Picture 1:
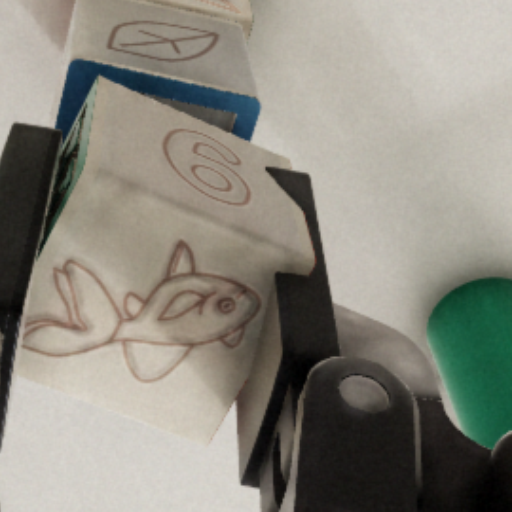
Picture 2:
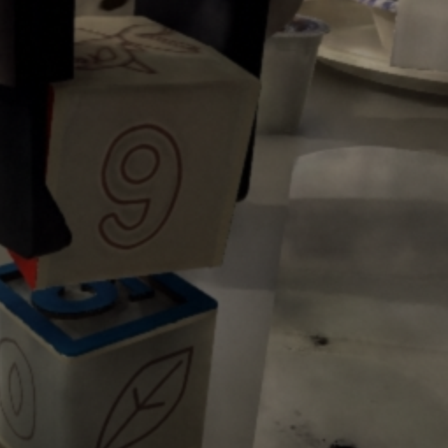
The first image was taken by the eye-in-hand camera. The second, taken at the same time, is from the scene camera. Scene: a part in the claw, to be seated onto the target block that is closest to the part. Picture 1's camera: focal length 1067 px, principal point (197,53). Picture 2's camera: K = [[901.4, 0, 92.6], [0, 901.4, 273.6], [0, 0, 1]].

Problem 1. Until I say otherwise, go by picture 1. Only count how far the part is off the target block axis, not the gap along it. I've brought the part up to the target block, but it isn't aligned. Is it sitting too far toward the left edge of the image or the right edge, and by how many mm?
The right edge, 0.7 mm
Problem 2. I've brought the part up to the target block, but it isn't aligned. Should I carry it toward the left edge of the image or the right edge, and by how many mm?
The left edge, 0.7 mm
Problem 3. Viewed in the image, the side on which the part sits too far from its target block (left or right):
Right
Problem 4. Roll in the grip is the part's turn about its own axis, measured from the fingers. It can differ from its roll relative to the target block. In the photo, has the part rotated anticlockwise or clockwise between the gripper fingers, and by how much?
It has rotated 15° clockwise between the fingers.
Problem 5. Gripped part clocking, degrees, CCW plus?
-15°
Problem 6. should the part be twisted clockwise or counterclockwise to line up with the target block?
counterclockwise
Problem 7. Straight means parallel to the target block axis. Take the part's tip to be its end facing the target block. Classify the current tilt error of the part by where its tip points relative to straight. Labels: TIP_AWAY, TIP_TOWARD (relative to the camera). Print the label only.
TIP_AWAY
